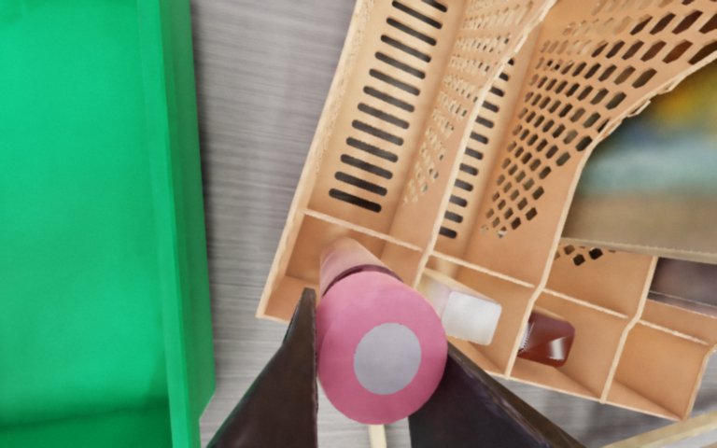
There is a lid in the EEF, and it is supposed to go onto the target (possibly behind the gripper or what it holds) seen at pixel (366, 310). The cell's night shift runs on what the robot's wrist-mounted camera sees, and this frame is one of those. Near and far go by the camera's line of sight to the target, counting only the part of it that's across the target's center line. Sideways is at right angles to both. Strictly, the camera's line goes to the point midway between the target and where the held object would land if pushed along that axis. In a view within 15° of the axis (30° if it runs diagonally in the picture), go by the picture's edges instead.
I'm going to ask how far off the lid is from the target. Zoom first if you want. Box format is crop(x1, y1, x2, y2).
crop(260, 210, 480, 430)
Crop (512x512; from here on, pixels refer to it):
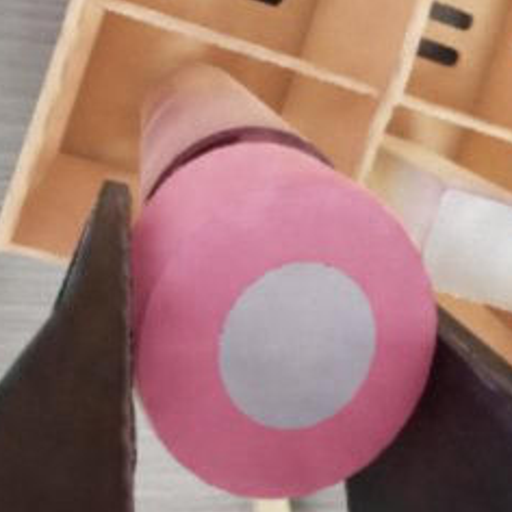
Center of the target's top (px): (249, 234)
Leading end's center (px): (251, 268)
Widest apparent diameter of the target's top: 222 px
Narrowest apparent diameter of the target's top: 208 px
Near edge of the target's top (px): (206, 135)
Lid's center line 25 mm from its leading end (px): (299, 345)
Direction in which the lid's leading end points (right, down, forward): [-0.22, 0.00, 0.98]
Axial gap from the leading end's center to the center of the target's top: 7.8 mm
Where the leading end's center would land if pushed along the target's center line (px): (243, 249)
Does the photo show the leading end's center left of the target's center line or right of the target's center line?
Left
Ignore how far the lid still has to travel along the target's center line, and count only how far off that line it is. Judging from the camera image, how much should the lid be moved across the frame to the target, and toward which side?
2.1 mm toward the right
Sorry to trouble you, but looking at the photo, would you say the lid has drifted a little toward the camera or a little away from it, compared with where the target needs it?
away
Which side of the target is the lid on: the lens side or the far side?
the far side
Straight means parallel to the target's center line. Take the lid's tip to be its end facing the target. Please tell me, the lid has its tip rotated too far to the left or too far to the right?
Too far to the left.
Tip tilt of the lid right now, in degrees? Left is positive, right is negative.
+5°
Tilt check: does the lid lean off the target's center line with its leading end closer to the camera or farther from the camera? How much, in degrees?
Farther, 1°
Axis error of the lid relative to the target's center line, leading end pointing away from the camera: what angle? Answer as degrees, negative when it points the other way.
1
